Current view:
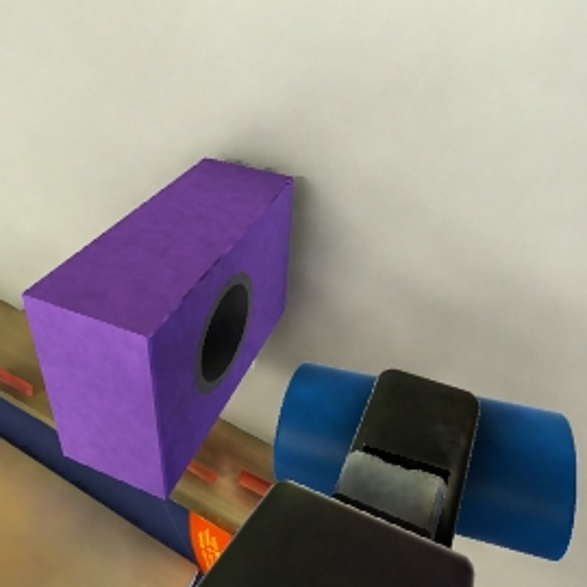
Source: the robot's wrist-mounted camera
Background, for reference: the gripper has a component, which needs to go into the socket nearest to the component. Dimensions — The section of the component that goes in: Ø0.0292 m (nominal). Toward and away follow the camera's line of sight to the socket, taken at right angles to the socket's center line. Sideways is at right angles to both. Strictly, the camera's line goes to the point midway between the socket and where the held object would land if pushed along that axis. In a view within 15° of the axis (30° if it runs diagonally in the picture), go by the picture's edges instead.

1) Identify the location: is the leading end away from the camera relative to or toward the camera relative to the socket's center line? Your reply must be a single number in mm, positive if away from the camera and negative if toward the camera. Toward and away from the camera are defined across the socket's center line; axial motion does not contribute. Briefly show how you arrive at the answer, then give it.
Leading end at (291, 420), socket at (226, 332)
Gap along the axis ≈ 32.8 mm
Pushed straight in, it lands at (175, 378)
Its miss has a component of 31.4 px toward the camera
Scale that way ≈ 1.28 px/mm
Offset = 31.4 / 1.28 = 24.5 mm
Answer: -24.5
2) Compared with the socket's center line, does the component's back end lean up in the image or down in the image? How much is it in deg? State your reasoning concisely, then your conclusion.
Leading end at (291, 420)
50 mm back along its center line: (509, 472)
If it were straight, that would be at (504, 498)
The difference has a component of 26.3 px up in the image
At about 4.89 px/mm, that's 26.3 / 4.89 = 5.4 mm
Its back end leans asin(5.4 / 50) = 6° that way, so its leading end points down in the image
Answer: up, 6°
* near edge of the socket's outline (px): (209, 323)
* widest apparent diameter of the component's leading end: 127 px
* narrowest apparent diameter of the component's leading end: 27 px
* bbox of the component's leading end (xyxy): [271, 360, 308, 485]
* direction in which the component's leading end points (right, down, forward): [-0.95, -0.12, 0.28]
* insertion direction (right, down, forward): [-0.93, -0.23, 0.28]
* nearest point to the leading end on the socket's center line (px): (325, 364)
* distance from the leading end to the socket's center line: 29.6 mm
